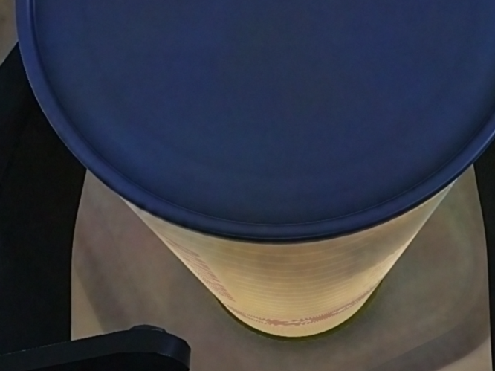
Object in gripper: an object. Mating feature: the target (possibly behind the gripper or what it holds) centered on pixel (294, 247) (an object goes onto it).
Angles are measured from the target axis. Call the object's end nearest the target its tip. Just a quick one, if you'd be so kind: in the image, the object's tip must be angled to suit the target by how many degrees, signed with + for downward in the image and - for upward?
-3°

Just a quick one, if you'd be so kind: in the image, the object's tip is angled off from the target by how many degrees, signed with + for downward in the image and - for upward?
+3°

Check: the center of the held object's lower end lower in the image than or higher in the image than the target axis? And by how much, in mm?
0 mm

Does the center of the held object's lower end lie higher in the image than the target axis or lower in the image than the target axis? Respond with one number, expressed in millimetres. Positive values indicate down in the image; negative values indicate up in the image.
0

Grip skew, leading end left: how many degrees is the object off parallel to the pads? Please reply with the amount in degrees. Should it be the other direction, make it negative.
1

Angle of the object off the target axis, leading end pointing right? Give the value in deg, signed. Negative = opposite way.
-1
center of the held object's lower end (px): (293,245)
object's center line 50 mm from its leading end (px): (291,218)
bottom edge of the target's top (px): (294,342)
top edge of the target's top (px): (294,155)
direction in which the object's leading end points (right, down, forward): [0.02, 0.23, 0.97]
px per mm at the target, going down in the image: 2.6
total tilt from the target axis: 3°
